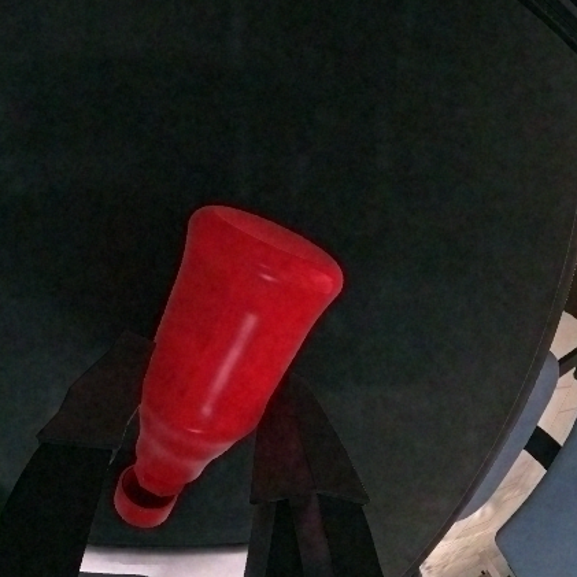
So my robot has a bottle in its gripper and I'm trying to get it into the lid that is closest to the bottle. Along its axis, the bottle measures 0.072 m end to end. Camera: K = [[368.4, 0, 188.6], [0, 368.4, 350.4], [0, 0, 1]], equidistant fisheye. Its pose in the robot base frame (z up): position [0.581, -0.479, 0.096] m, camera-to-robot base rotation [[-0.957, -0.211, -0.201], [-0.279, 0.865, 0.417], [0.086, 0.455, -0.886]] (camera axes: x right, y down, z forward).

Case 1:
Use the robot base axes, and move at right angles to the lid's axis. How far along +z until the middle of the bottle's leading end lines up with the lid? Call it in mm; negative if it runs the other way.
-7.9
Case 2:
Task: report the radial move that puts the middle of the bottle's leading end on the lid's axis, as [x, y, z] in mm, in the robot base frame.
[-0.3, -1.0, -7.9]
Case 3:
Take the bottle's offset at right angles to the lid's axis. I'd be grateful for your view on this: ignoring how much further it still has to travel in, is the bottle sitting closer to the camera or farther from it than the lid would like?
closer
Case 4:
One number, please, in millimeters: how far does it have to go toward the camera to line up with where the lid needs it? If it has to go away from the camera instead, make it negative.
-7.7 mm
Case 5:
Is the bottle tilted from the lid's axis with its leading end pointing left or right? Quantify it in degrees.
3 deg left
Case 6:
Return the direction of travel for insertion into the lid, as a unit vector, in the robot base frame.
[0.00, 0.99, -0.12]
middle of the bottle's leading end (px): (160, 474)
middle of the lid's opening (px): (148, 485)
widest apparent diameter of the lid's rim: 52 px
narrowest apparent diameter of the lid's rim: 40 px
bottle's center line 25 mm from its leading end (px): (189, 414)
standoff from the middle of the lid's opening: 17.8 mm
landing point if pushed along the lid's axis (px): (147, 505)
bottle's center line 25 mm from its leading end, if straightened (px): (185, 413)
